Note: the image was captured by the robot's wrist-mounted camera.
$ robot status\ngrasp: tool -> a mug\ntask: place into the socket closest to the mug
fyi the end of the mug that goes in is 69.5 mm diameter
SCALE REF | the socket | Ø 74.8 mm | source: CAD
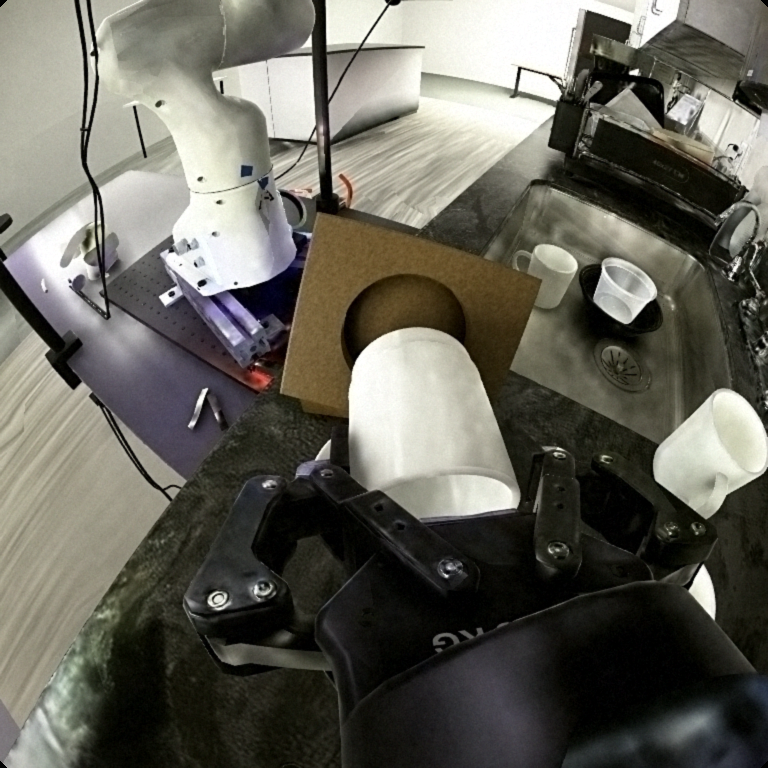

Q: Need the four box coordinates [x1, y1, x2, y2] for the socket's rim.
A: [340, 273, 471, 399]
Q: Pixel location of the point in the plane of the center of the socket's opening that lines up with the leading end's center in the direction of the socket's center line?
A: (410, 368)
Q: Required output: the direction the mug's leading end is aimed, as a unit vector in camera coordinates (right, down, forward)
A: [-0.06, -0.67, 0.74]
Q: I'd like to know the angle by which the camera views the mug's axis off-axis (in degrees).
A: 42
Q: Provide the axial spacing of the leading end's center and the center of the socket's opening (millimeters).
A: 12.1
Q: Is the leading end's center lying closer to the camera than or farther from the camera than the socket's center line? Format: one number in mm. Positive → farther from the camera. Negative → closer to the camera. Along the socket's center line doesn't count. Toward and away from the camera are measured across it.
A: 17.3
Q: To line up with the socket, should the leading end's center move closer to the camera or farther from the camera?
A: closer
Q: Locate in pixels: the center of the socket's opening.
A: (407, 339)
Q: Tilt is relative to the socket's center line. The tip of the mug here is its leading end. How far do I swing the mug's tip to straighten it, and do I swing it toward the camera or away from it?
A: 19°, away from the camera
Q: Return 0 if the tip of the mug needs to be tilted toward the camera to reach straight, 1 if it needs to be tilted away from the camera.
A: 1
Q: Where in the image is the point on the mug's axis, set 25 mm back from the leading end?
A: (418, 408)
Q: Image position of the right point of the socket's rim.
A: (471, 327)
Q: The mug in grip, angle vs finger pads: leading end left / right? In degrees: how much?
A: 1 degree right
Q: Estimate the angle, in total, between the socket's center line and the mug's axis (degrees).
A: 19
